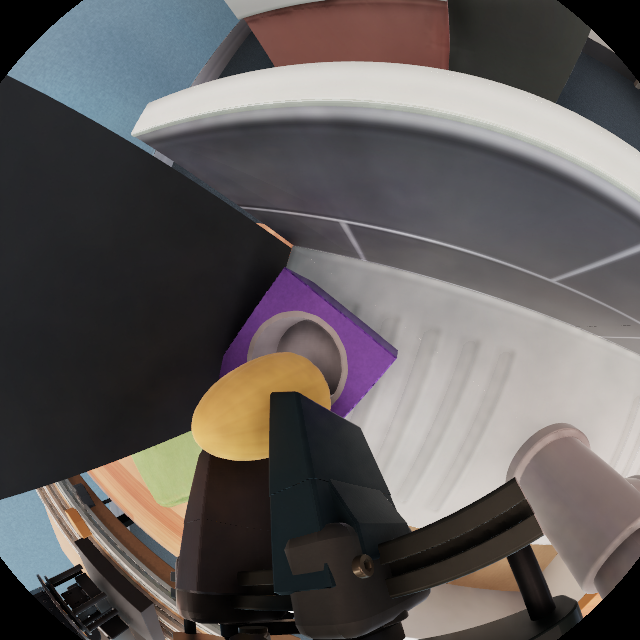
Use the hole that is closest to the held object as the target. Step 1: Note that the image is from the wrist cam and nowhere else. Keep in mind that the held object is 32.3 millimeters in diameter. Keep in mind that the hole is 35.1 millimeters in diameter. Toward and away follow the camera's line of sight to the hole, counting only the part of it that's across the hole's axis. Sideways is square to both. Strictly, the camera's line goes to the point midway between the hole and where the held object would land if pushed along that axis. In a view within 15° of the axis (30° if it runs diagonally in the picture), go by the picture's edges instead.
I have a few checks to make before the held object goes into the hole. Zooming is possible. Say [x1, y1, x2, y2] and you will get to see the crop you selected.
[150, 240, 390, 480]
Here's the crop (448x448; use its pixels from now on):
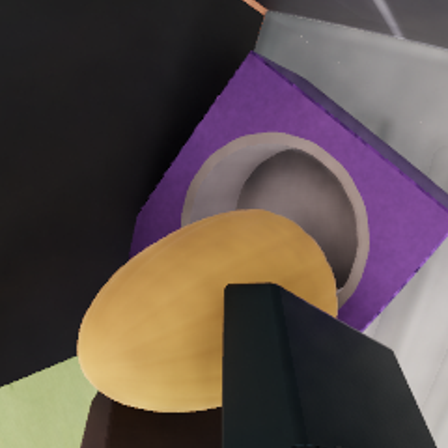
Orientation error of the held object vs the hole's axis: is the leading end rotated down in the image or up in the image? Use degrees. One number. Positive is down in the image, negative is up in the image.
3
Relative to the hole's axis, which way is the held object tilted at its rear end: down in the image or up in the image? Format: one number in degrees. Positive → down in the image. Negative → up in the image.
-3
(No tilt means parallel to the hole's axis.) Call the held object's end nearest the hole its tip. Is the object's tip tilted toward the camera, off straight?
Yes.
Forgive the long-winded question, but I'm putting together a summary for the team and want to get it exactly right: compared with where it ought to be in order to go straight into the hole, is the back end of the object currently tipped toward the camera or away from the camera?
Away
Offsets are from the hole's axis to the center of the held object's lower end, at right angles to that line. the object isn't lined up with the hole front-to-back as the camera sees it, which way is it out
back, away from the camera
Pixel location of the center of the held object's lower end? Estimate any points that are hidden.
(256, 294)
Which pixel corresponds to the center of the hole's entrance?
(268, 234)
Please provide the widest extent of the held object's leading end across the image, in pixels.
171
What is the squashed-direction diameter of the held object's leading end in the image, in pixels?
147
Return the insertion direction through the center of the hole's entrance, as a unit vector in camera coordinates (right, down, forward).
[0.29, 0.03, 0.96]
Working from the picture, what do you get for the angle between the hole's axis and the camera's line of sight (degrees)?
23
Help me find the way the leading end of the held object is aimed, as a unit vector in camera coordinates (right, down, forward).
[0.36, 0.05, 0.93]
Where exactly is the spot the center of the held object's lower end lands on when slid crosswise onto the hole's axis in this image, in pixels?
(258, 237)
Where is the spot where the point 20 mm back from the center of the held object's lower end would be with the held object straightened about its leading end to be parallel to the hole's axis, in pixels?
(204, 323)
